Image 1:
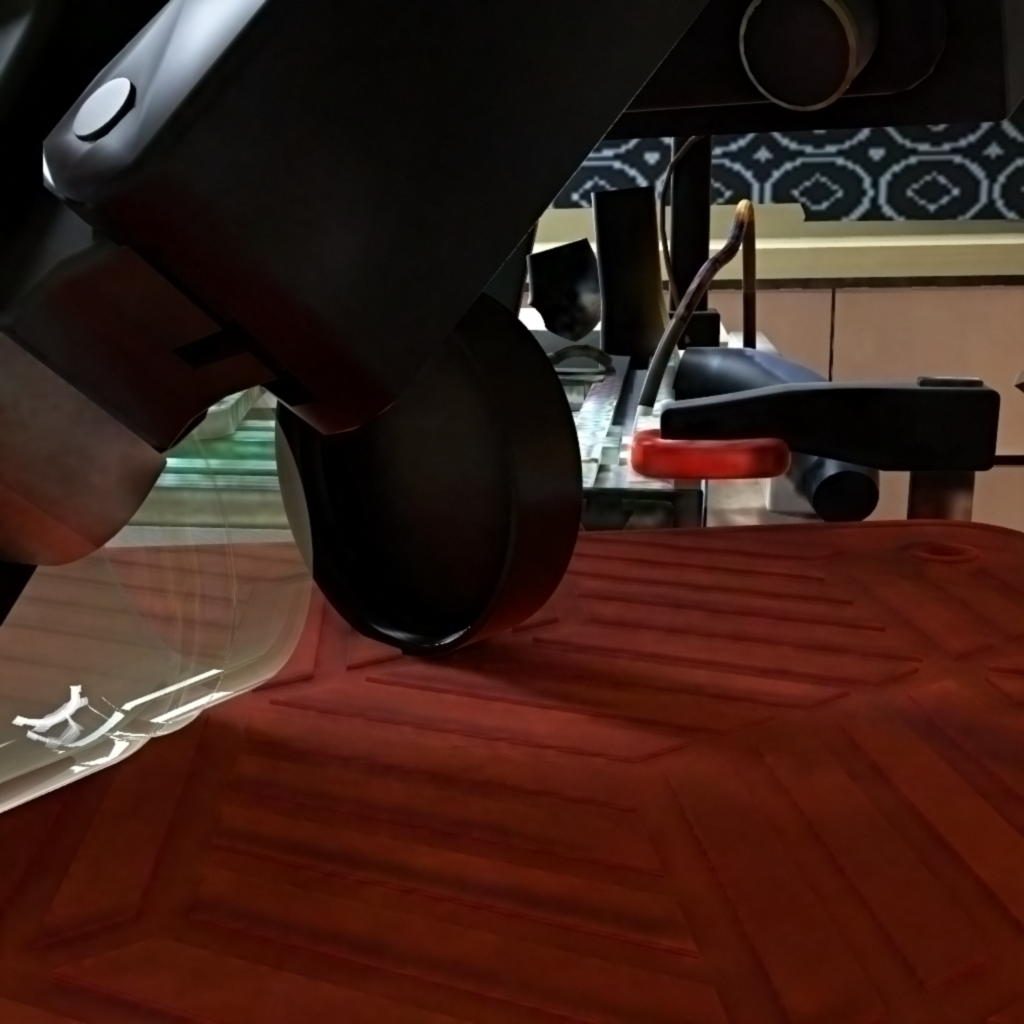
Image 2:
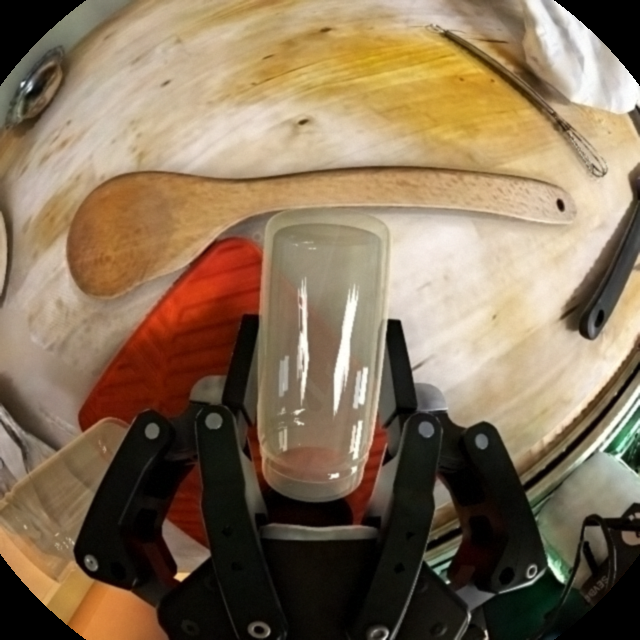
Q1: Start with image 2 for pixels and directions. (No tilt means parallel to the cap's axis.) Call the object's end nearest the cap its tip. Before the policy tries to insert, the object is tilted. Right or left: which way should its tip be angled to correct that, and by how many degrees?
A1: Left, 5 degrees
